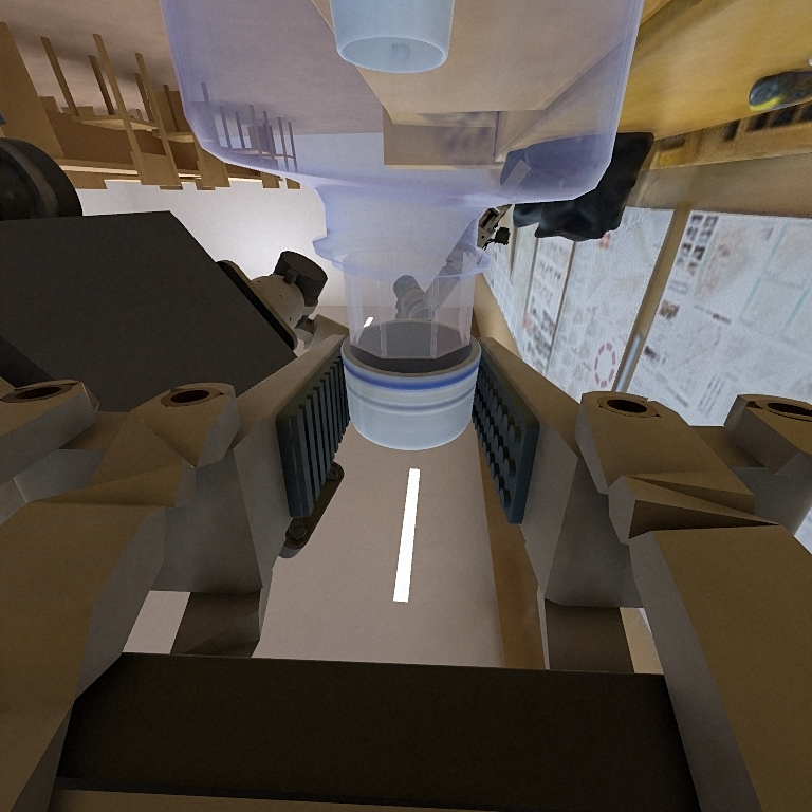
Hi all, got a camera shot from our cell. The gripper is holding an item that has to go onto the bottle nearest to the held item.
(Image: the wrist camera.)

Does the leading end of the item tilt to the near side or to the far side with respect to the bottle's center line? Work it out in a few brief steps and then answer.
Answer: Leading end at (411, 343)
20 mm back along its center line: (410, 410)
If it were straight, that would be at (411, 412)
The difference has a component of 1.6 px to the far side
At about 1.97 px/mm, that's 1.6 / 1.97 = 0.8 mm
Its tail end leans asin(0.8 / 20) = 2° that way, so its leading end points to the near side
=> near side
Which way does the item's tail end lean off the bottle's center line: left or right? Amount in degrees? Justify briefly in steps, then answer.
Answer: Leading end at (411, 343)
20 mm back along its center line: (410, 410)
If it were straight, that would be at (411, 412)
The difference has a component of 1.1 px left
At about 3.63 px/mm, that's 1.1 / 3.63 = 0.3 mm
Its tail end leans asin(0.3 / 20) = 1° that way, so its leading end points right
=> 1 degree left
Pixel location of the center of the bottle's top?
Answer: (410, 335)
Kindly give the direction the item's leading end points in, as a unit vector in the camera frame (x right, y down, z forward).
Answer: [0.00, -0.83, -0.56]
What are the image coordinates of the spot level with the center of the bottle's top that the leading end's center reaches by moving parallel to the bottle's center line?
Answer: (410, 333)
